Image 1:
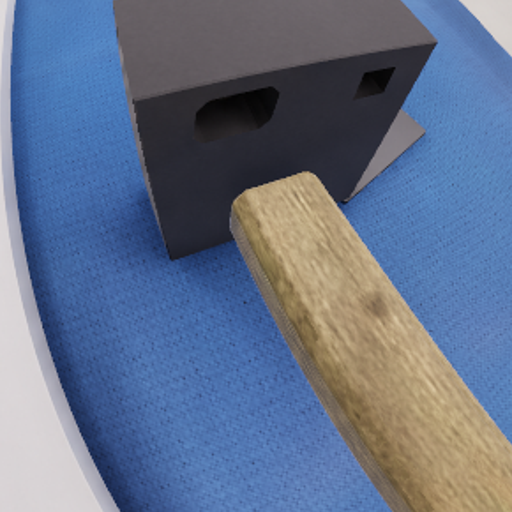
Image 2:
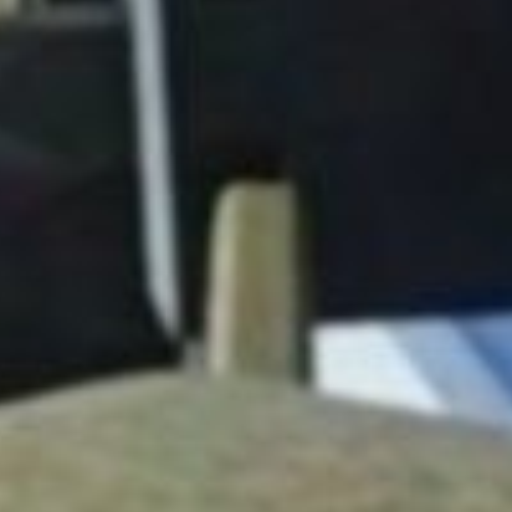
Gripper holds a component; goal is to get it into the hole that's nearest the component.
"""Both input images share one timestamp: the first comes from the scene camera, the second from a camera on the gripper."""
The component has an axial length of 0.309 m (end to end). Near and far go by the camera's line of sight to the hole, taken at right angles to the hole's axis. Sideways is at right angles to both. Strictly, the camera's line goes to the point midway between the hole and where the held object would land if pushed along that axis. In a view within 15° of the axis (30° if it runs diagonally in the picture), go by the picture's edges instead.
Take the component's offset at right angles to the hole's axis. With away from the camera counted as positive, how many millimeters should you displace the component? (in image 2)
-1 mm
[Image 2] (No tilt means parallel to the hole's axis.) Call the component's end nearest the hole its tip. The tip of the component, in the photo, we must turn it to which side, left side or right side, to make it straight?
left
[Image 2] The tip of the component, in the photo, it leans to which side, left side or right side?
right
